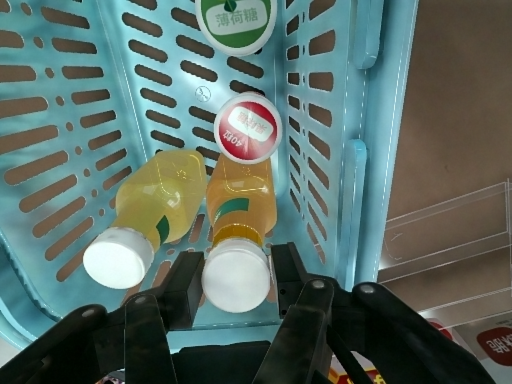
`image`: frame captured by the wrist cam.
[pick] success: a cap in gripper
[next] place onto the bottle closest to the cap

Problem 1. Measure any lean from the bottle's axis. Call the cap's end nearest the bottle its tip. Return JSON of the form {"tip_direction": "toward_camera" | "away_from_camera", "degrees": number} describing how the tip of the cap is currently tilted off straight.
{"tip_direction": "away_from_camera", "degrees": 15}

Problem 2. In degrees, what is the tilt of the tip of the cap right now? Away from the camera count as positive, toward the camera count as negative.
+15°

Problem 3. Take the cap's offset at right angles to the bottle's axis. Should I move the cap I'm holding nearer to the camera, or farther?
I should move it nearer.

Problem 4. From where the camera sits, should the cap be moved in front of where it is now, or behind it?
in front

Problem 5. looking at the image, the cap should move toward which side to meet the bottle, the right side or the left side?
the left side
